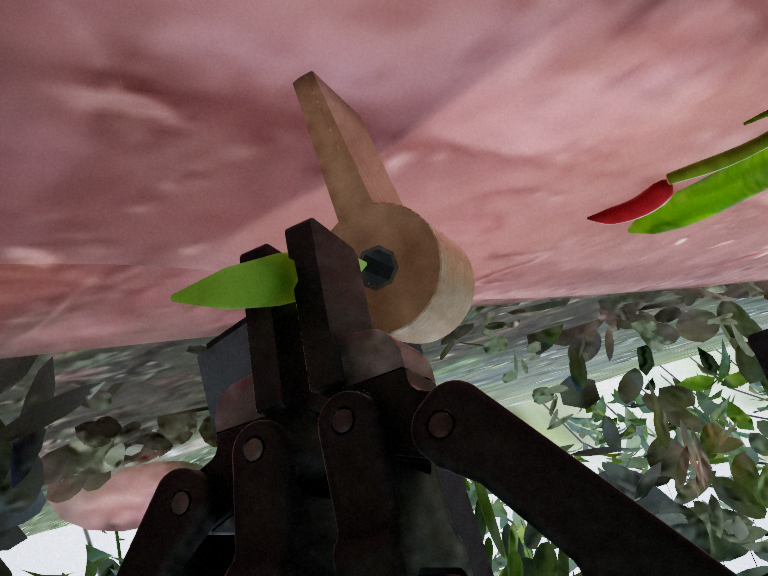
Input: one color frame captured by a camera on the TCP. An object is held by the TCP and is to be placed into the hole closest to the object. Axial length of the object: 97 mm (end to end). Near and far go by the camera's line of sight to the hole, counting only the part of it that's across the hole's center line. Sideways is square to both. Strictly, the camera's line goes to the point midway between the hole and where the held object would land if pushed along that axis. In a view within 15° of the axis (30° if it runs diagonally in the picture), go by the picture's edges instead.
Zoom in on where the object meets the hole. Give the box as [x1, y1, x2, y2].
[330, 220, 430, 320]
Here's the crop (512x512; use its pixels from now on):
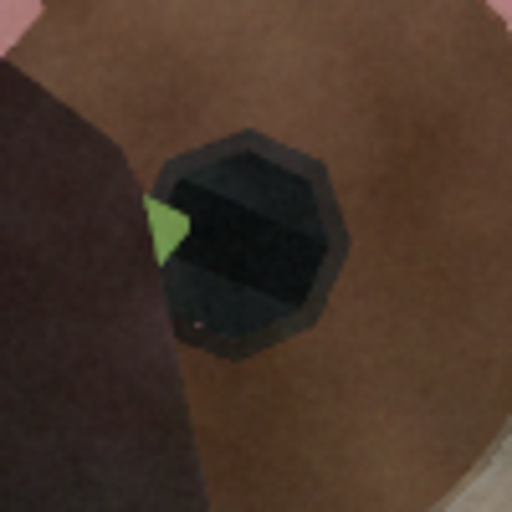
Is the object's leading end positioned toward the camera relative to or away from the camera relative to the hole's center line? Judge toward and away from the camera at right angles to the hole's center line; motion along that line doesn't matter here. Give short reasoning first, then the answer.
Leading end at [182, 224], hole at [236, 245]
Gap along the axis ≈ 11.9 mm
Pushed straight in, it lands at [259, 257]
Its miss has a component of 26.1 px toward the camera
Scale that way ≈ 14.6 px/mm
Offset = 26.1 / 14.6 = 1.8 mm
Final answer: Toward
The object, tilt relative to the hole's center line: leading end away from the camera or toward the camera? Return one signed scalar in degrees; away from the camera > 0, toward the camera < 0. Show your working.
Leading end at [182, 224]
10 mm back along its center line: [126, 234]
If it were straight, that would be at [110, 192]
The difference has a component of 28.6 px toward the camera
At about 15.95 px/mm, that's 28.6 / 15.95 = 1.8 mm
Its tail end leans asin(1.8 / 10) = 10° that way, so its leading end points away from the camera
Final answer: 10
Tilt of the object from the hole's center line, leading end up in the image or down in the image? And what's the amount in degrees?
10° up
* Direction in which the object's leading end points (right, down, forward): [0.29, -0.10, 0.95]
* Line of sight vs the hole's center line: 25°
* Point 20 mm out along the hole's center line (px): [100, 185]
